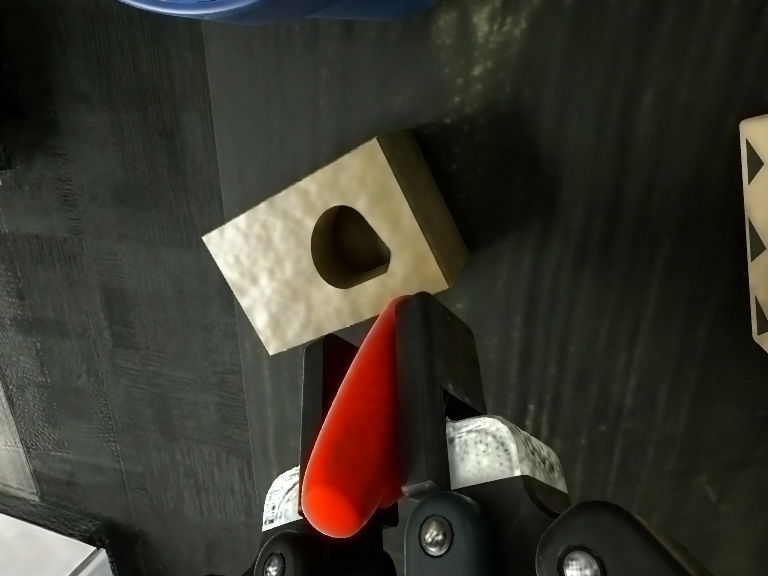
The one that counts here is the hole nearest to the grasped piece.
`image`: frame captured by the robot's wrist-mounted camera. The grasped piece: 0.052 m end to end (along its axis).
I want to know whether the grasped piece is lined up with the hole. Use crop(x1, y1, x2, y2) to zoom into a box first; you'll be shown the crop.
crop(200, 126, 650, 576)
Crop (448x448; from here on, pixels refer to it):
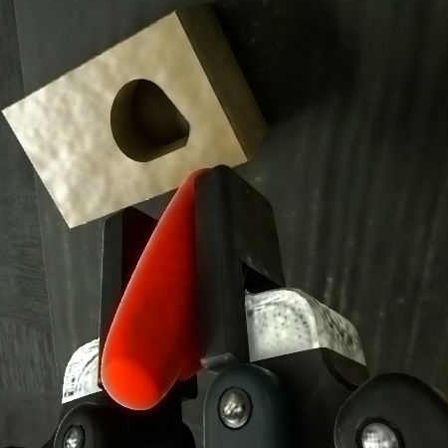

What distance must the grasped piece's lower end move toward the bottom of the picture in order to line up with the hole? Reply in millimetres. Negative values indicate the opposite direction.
-14.6

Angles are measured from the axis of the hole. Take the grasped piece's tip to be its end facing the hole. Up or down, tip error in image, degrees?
Up 8.5°

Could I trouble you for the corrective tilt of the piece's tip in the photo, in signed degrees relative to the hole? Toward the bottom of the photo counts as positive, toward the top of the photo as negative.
+8.5°

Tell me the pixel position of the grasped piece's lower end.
(217, 206)

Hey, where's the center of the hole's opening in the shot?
(147, 123)

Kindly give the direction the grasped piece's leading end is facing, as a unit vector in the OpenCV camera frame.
[0.30, -0.49, 0.82]

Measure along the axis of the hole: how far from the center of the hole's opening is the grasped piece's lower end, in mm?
13.3 mm

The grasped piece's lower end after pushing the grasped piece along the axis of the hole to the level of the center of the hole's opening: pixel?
(230, 184)
